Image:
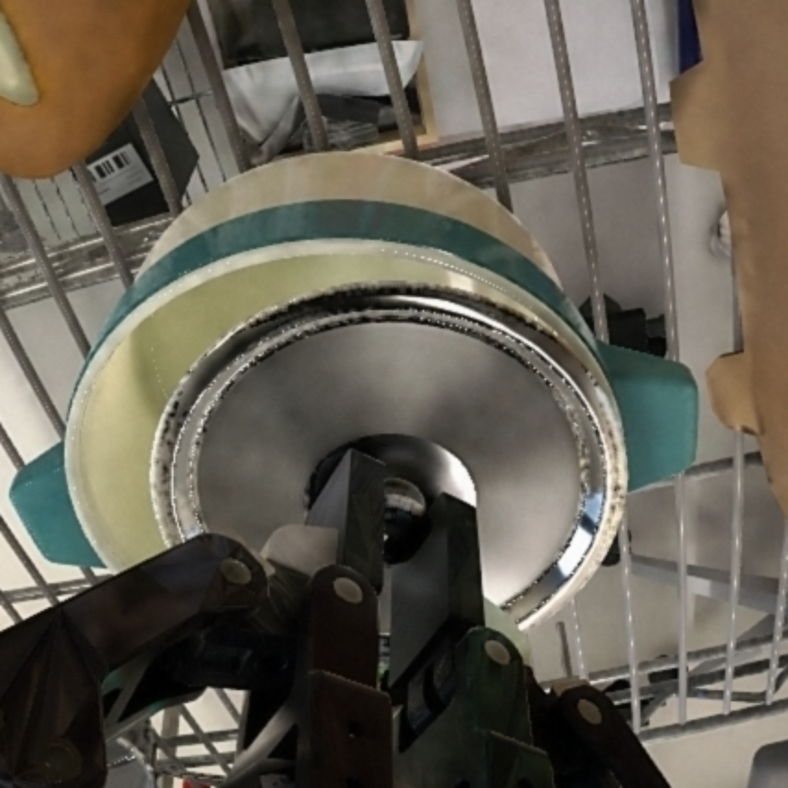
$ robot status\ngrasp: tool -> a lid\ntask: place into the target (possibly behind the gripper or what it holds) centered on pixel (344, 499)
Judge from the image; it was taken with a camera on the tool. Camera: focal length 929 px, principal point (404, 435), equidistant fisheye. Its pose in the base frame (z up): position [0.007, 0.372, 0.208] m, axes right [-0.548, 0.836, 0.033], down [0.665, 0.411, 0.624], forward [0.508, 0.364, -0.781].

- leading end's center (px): (389, 493)
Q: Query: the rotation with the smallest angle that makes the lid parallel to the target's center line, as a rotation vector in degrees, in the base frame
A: [-4, 4, 0]
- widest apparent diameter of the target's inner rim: 537 px
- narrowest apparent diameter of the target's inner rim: 410 px
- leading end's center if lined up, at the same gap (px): (343, 521)
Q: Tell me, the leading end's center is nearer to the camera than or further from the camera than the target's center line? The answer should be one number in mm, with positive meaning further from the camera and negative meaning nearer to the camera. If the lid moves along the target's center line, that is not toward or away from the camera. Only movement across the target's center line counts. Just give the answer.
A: -8
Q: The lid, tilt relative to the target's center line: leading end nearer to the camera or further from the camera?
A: further
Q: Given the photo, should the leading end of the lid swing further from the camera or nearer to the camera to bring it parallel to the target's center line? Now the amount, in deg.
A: nearer, 5.4 degrees
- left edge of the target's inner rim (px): (78, 498)
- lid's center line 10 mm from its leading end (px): (389, 523)
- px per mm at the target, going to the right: 4.5
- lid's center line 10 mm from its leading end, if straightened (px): (390, 526)
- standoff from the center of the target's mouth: 7 mm
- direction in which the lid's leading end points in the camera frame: [-0.02, -0.55, 0.84]
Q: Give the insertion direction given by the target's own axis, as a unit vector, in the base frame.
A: [0.00, 0.00, -1.00]
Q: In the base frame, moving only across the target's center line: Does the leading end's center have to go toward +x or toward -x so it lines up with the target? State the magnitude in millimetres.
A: +x, 12 mm
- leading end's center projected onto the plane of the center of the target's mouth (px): (388, 471)
